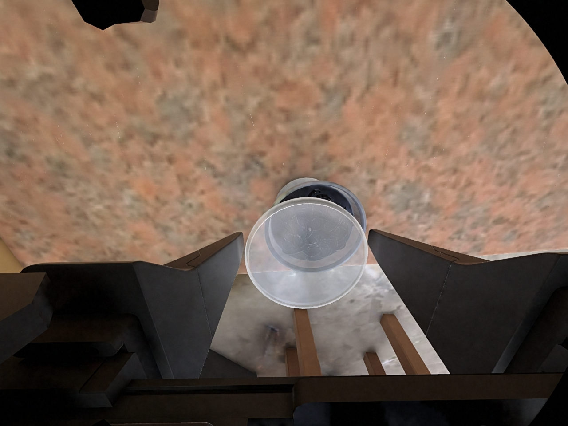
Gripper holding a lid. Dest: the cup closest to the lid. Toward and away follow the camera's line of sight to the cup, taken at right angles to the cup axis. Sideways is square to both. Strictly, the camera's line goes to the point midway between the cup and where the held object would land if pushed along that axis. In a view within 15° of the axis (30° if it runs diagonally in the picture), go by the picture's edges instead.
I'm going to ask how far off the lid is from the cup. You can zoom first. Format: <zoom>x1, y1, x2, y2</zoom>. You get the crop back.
<zoom>200, 170, 400, 370</zoom>
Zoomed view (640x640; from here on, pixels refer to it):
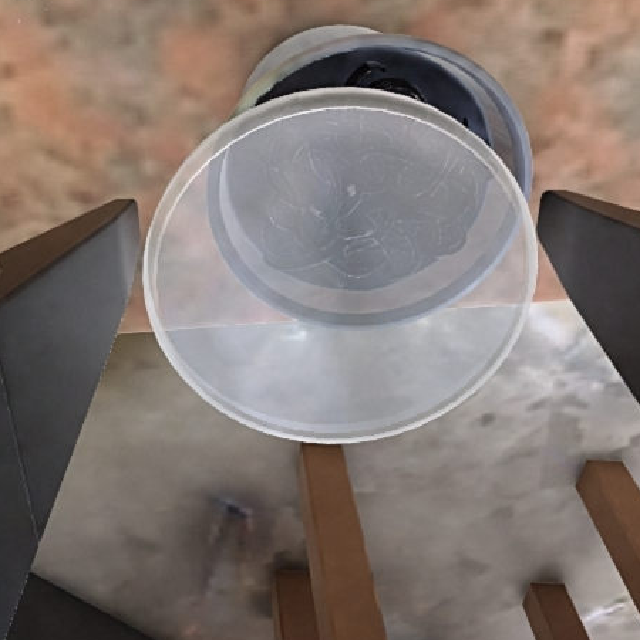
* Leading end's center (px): (337, 272)
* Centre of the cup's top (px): (370, 199)
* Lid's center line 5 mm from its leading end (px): (340, 284)
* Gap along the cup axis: 1.65 cm
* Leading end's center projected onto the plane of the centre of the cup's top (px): (326, 233)
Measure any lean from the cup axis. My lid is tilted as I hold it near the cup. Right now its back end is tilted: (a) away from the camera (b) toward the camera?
b
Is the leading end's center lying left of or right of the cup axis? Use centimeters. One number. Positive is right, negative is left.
-1.28
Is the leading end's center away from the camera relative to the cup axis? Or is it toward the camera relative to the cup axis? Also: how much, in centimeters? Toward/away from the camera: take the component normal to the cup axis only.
0.50 cm away
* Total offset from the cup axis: 1.37 cm
